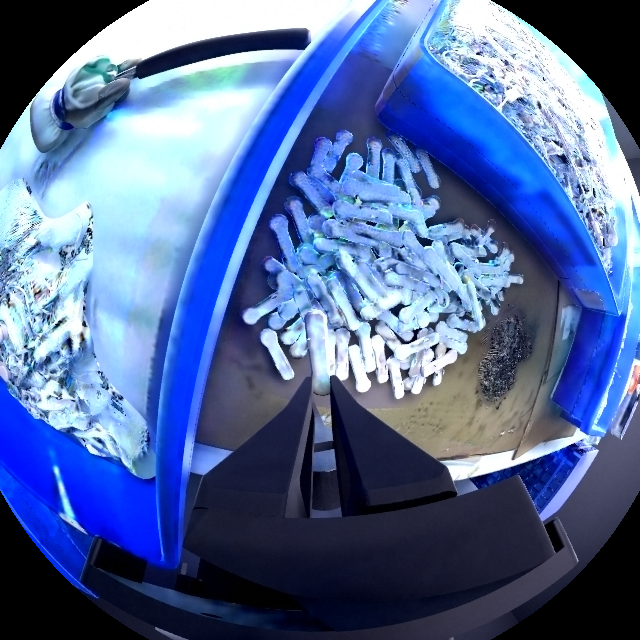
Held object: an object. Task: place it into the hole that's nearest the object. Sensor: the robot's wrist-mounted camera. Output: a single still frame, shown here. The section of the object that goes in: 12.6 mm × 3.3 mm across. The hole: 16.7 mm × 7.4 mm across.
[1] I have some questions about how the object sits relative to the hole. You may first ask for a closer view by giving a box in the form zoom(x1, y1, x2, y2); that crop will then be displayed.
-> zoom(260, 260, 480, 480)
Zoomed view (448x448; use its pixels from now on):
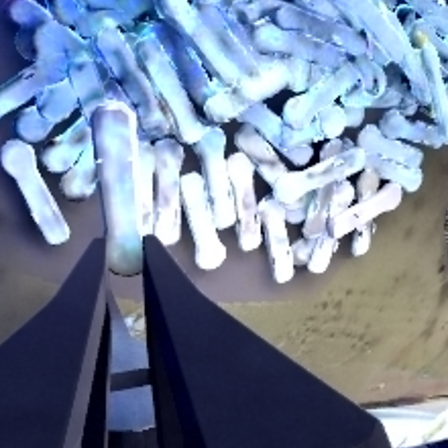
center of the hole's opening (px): (123, 380)
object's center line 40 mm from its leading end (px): (111, 107)
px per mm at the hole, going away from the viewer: 2.4
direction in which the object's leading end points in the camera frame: [0.10, 0.98, 0.20]
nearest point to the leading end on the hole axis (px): (111, 278)
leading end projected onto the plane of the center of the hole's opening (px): (138, 377)

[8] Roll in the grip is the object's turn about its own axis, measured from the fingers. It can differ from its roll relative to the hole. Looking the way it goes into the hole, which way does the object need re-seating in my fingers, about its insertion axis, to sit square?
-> Counterclockwise

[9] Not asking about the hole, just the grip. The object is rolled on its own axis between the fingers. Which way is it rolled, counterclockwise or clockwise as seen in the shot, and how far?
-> Clockwise, 7°

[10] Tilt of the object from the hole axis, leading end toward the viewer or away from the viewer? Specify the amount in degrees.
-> toward, 1°

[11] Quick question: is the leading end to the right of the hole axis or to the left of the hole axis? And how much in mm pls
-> right, 4 mm

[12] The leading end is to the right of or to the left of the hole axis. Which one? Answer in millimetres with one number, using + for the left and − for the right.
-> -4

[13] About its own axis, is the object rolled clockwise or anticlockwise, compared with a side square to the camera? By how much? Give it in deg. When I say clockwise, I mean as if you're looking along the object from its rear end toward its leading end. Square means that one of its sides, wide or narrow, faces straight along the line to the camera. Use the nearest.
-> clockwise, 9°

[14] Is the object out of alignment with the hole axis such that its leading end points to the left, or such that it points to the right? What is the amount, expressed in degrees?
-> 0°

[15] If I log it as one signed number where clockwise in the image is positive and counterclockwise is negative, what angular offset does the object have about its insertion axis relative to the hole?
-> 16°

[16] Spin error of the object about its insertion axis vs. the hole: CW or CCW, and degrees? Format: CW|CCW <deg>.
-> CW 16
